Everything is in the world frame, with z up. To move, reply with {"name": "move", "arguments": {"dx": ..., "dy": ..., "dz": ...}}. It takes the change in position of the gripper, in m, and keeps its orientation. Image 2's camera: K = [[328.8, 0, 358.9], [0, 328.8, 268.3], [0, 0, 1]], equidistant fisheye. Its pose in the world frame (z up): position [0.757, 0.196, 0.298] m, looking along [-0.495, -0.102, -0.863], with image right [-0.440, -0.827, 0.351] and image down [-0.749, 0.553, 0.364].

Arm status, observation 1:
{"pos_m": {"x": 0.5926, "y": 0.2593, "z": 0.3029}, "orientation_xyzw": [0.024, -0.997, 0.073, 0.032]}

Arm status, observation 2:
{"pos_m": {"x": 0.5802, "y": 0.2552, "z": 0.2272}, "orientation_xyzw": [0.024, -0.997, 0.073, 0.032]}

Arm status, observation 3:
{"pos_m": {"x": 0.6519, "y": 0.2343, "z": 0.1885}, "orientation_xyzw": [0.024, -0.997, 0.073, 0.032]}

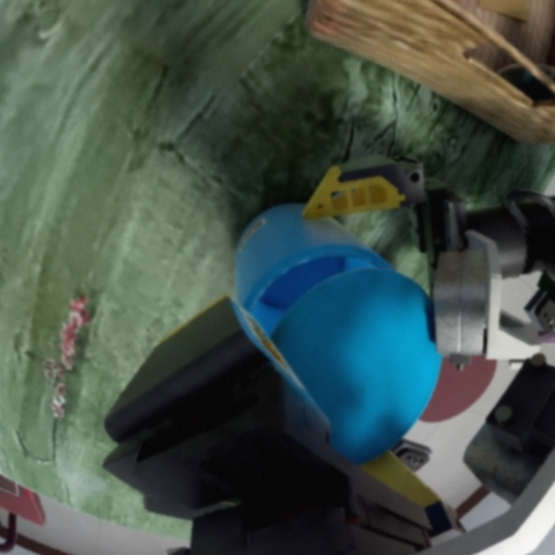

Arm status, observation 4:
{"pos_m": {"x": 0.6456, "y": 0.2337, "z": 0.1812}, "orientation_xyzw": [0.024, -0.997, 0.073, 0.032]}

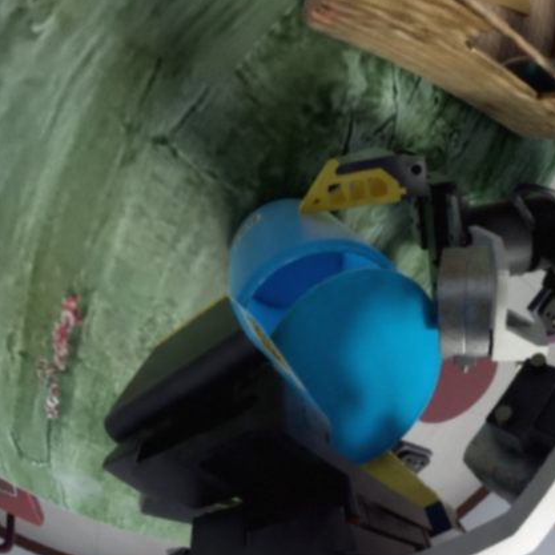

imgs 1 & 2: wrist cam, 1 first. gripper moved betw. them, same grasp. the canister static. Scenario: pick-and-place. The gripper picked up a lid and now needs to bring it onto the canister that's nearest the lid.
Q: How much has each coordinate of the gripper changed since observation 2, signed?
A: {"x": 0.0654, "y": -0.0215, "z": -0.0460}
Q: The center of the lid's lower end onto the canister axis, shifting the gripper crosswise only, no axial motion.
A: {"name": "move", "arguments": {"dx": 0.0117, "dy": 0.0031, "dz": 0.0000}}
